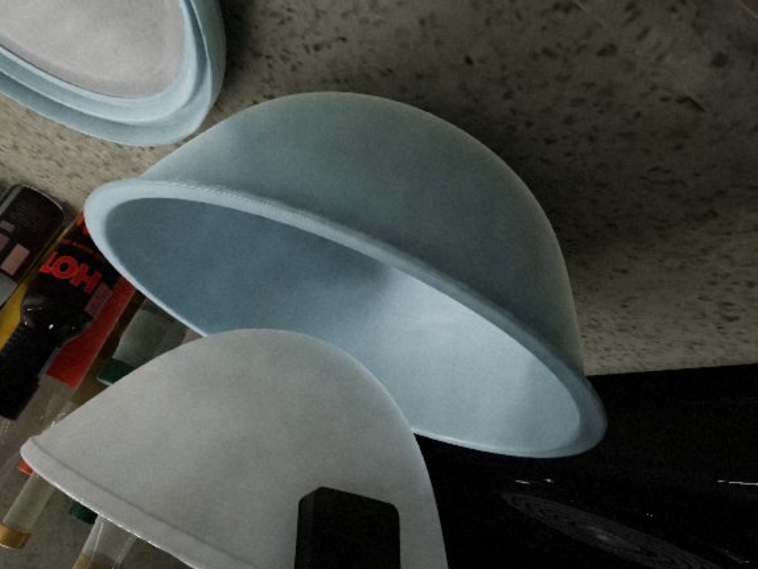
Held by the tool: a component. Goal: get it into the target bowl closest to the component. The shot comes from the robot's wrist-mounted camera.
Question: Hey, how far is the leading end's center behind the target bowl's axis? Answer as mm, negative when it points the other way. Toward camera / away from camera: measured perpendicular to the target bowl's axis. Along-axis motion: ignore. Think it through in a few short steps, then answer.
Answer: Leading end at x=323, y=351, target bowl at x=324, y=346
Gap along the axis ≈ 5.8 mm
Pushed straight in, it lands at x=329, y=336
Its miss has a component of 11.2 px toward the viewer
Scale that way ≈ 0.76 px/mm
Offset = 11.2 / 0.76 = 14.7 mm
=> -14.7
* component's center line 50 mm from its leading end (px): x=255, y=503
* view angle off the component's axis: 76°
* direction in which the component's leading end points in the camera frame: [0.39, -0.83, 0.40]
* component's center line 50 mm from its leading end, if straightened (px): x=256, y=503
